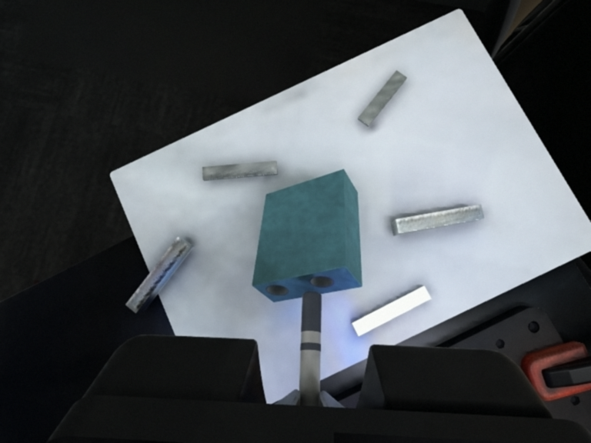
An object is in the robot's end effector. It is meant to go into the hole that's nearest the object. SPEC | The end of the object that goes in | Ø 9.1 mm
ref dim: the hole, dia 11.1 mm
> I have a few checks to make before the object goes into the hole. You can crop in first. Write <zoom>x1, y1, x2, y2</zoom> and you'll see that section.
<zoom>270, 260, 380, 370</zoom>
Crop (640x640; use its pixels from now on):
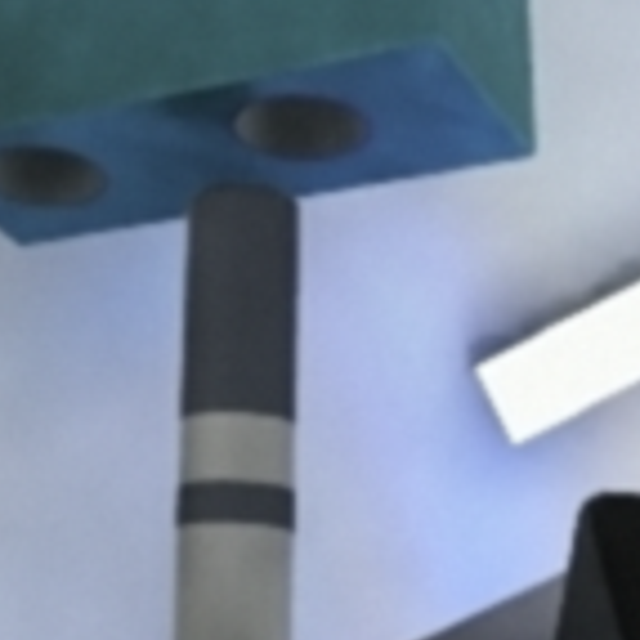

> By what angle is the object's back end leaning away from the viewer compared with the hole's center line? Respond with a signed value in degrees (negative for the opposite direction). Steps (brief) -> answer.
Leading end at [243, 196]
20 mm back along its center line: [237, 448]
If it were straight, that would be at [233, 436]
The difference has a component of 15.3 px away from the viewer
At about 4.54 px/mm, that's 15.3 / 4.54 = 3.4 mm
Its back end leans asin(3.4 / 20) = 10° that way, so its leading end points toward the viewer
=> 10

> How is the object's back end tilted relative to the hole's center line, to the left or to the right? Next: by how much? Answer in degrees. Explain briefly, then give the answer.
Leading end at [243, 196]
20 mm back along its center line: [237, 448]
If it were straight, that would be at [233, 436]
The difference has a component of 3.8 px to the right
At about 13.0 px/mm, that's 3.8 / 13.0 = 0.3 mm
Its back end leans asin(0.3 / 20) = 1° that way, so its leading end points to the left
=> 1 degree right

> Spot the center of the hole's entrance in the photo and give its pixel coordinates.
[301, 128]

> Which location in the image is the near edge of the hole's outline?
[302, 95]

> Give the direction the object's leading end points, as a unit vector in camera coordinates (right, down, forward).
[0.05, -0.89, 0.46]

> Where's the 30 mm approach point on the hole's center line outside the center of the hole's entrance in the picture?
[291, 485]

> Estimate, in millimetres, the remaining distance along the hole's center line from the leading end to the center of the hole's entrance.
6.6 mm

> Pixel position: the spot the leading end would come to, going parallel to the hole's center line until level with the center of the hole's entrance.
[246, 124]
